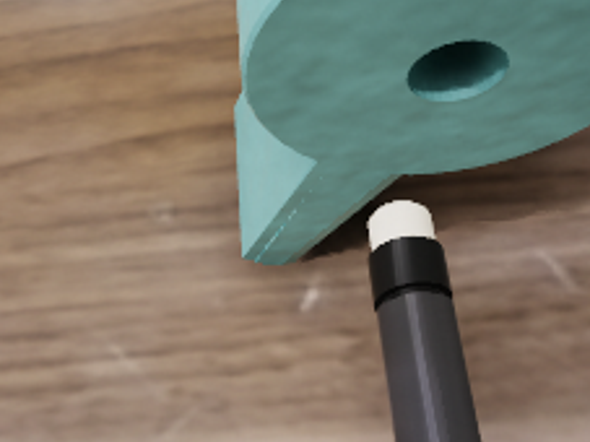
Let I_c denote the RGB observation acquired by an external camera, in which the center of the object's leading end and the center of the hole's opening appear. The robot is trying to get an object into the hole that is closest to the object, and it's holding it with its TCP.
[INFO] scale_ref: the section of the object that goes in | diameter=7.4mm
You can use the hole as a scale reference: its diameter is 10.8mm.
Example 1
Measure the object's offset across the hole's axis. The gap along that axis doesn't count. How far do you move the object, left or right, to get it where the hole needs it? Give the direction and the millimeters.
8 mm right
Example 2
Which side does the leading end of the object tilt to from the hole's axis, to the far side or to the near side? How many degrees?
far side, 10°
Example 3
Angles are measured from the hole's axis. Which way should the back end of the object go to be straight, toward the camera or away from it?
Away from the camera, by 10°.
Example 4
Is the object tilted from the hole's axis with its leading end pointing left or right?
left
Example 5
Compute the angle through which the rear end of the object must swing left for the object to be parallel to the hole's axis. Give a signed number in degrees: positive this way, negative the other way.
2
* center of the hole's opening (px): (457, 72)
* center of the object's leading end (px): (398, 215)
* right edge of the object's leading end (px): (429, 209)
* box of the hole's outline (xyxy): [407, 40, 509, 101]
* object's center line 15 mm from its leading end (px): (421, 351)
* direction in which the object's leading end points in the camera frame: [-0.07, -0.84, 0.53]
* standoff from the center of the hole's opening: 16 mm
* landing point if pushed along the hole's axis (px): (380, 82)
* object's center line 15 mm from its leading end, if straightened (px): (417, 361)
